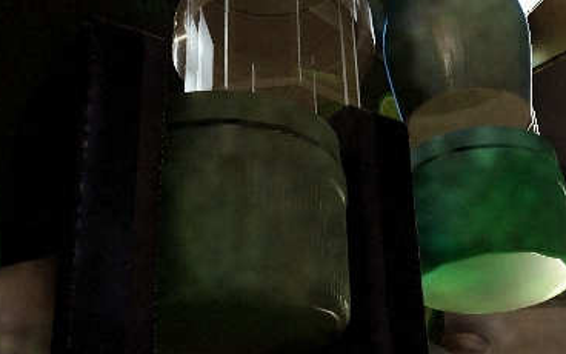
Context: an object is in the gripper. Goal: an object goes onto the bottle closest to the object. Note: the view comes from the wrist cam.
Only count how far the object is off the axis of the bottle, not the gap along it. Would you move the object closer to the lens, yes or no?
No
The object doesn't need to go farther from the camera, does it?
Yes, it does.
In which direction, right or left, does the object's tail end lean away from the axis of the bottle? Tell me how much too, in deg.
0°
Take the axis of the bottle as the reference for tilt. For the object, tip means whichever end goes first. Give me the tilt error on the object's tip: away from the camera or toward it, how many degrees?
Toward the camera, 4°
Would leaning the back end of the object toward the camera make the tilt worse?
No
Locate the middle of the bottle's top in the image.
(275, 130)
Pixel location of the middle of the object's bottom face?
(222, 150)
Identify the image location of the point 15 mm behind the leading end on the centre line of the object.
(221, 284)
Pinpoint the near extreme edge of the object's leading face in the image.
(218, 88)
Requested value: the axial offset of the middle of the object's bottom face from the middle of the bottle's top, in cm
0.49
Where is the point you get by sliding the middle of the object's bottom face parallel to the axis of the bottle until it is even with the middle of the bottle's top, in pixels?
(222, 112)
